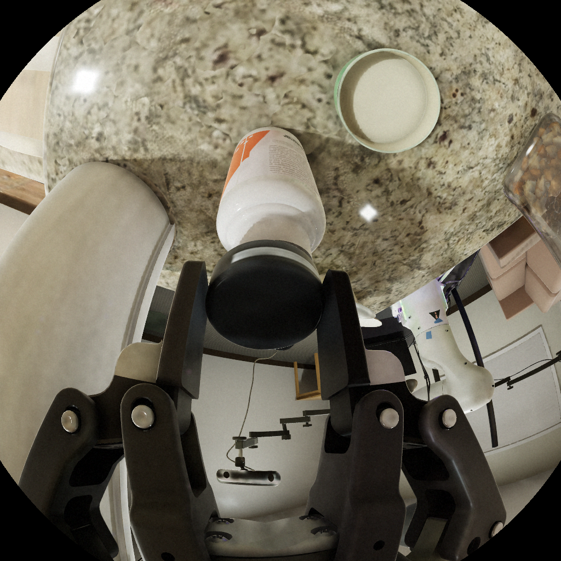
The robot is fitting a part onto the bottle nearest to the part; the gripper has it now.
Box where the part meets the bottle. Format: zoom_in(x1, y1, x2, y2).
zoom_in(160, 190, 320, 350)
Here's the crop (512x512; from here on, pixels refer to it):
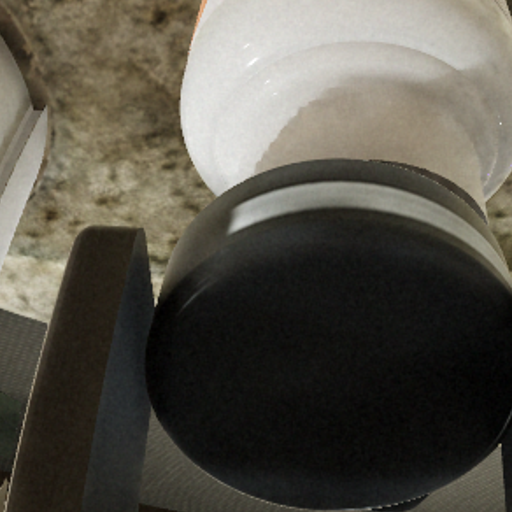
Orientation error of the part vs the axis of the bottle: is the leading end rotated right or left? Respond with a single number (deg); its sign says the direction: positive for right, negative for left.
-1
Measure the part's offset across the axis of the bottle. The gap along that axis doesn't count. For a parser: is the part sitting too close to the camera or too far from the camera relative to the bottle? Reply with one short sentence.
It is too far from the camera.
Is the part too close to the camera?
No.
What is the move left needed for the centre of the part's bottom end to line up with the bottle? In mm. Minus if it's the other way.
-3.0
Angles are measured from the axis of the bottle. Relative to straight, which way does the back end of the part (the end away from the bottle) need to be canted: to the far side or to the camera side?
Far side
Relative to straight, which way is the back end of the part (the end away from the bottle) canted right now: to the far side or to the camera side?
Camera side
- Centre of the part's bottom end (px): (337, 314)
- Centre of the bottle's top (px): (360, 253)
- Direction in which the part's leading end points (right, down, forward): [-0.07, -0.59, 0.80]
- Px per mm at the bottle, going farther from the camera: 5.1
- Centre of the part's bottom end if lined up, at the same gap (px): (363, 310)
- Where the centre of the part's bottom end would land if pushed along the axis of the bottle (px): (336, 257)
